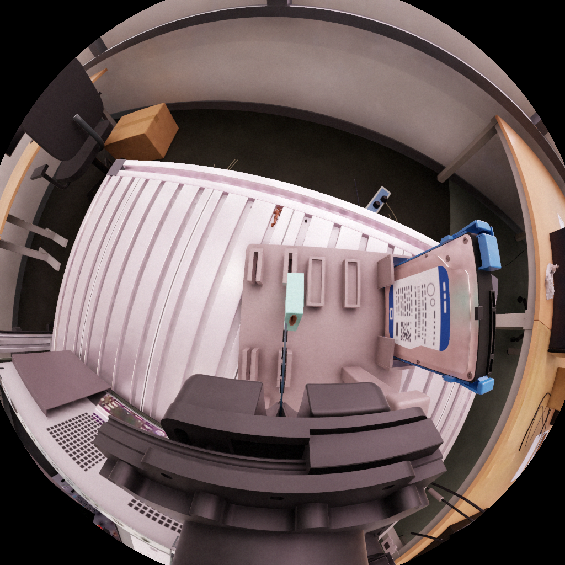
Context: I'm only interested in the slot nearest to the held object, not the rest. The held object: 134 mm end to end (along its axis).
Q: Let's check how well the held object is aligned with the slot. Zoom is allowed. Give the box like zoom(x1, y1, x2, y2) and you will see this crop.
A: zoom(190, 270, 360, 440)
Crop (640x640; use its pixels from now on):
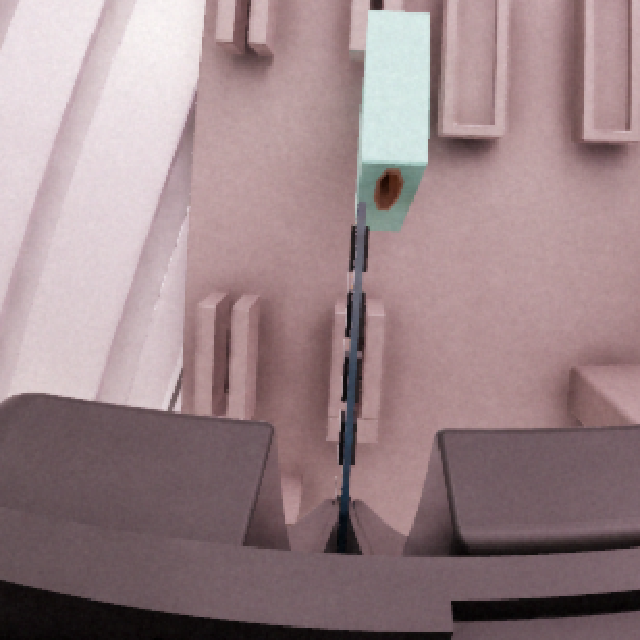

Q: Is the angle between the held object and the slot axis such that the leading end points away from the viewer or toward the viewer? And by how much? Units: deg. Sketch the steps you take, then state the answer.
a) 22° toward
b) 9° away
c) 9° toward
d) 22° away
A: If it were straight, the held object would be seen about 78° from end-on
It's seen about 87° from end-on
Its rear end leans 87 - 78 = 9° away from the viewer, so its leading end points toward the viewer
=> c

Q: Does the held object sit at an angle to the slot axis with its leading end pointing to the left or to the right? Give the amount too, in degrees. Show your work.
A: Leading end at (361, 206)
50 mm back along its center line: (347, 445)
If it were straight, that would be at (348, 451)
The difference has a component of 1.9 px to the left
At about 5.04 px/mm, that's 1.9 / 5.04 = 0.4 mm
Its rear end leans asin(0.4 / 50) = 0° that way
=> 0°

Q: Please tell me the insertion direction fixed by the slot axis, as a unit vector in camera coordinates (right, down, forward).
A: [0.05, -0.92, 0.39]

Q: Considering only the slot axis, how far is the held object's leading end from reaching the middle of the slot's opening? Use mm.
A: 3.2 mm

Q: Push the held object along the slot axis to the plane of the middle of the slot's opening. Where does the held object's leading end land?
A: (361, 191)
